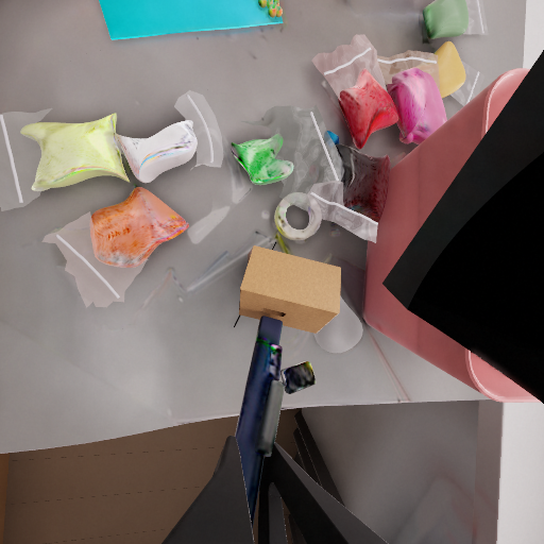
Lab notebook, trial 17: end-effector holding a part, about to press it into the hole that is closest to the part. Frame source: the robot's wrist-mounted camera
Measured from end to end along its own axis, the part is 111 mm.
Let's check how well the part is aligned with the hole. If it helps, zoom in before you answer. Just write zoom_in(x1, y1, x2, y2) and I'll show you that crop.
zoom_in(180, 280, 320, 420)
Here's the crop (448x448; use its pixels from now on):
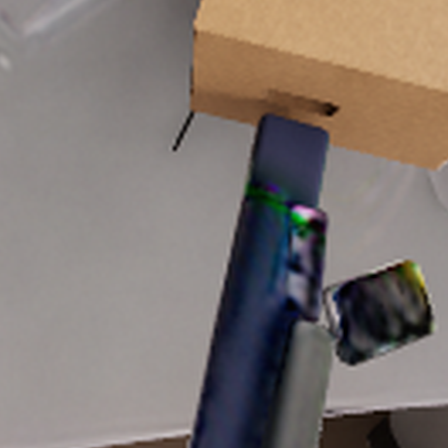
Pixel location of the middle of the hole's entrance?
[299, 102]
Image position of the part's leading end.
[295, 123]
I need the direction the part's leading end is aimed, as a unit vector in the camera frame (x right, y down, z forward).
[0.19, -0.79, 0.58]
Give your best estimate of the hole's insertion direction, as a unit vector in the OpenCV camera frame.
[0.19, -0.82, 0.54]
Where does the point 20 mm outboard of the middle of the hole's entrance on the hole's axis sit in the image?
[278, 207]
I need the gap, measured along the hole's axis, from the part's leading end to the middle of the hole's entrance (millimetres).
3.0 mm
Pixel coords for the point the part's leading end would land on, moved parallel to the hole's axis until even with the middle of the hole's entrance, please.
[298, 108]
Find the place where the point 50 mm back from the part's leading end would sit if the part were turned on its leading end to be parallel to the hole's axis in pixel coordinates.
[232, 424]
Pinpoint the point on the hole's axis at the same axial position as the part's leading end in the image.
[296, 117]
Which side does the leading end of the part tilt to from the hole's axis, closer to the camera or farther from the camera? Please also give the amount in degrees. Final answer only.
Farther, 3°
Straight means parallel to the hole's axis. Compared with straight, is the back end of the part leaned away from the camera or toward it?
Toward the camera
